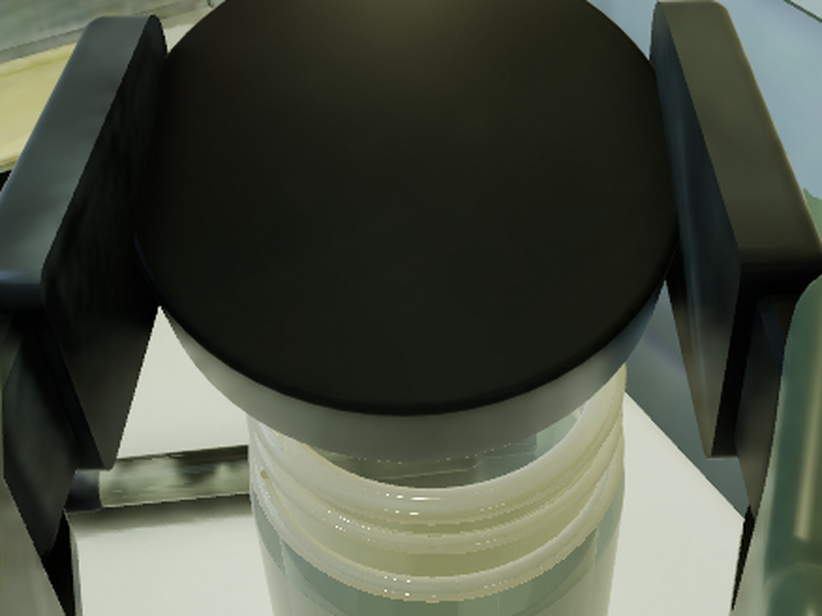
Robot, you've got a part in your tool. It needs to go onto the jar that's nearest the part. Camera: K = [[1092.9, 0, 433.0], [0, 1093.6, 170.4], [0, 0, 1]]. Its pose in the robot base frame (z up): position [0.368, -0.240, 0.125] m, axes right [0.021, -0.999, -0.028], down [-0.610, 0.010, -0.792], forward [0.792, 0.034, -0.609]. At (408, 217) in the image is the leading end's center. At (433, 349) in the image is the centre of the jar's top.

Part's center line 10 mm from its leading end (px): (405, 163)
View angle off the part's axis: 30°
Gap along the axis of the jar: 22.1 mm
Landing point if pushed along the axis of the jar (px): (416, 367)
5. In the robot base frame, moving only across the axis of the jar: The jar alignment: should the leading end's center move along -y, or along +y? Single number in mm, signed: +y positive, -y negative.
-1.8
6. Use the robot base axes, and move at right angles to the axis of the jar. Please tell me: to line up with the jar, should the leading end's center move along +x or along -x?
+x
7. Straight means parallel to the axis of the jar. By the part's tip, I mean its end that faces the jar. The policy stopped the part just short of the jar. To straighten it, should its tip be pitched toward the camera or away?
Its tip should be pitched toward the camera.
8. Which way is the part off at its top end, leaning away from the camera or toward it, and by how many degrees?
Toward the camera, 20°
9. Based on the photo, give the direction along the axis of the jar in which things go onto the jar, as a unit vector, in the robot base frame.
[0.00, 0.00, -1.00]
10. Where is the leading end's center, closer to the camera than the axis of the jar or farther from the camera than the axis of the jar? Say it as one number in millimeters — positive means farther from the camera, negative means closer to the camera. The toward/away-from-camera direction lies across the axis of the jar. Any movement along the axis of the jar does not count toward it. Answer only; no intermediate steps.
-2.6
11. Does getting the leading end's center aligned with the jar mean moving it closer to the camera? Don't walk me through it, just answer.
No
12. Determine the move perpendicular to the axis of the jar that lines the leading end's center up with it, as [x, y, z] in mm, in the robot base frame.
[2.7, -1.8, 0.0]
